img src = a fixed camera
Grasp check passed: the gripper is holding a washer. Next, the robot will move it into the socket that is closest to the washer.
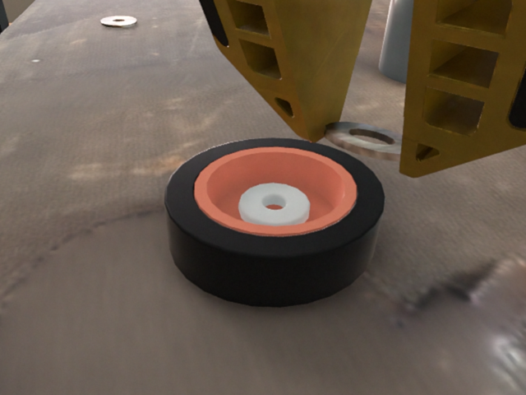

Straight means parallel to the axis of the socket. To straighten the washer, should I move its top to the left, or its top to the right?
Top to the left

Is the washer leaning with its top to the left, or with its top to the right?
Top to the right

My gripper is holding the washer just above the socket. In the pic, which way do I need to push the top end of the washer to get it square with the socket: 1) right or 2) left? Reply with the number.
2

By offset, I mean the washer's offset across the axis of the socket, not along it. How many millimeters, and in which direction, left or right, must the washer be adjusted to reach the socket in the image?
26 mm, left

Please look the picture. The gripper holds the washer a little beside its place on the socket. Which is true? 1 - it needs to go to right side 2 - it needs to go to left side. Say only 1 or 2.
2

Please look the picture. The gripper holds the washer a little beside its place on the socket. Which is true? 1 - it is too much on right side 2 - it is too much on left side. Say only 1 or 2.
1

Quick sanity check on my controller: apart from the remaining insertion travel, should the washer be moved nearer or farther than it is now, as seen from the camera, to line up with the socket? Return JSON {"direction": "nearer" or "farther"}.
{"direction": "farther"}

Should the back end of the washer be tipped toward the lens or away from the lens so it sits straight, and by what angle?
Toward the lens, 11°
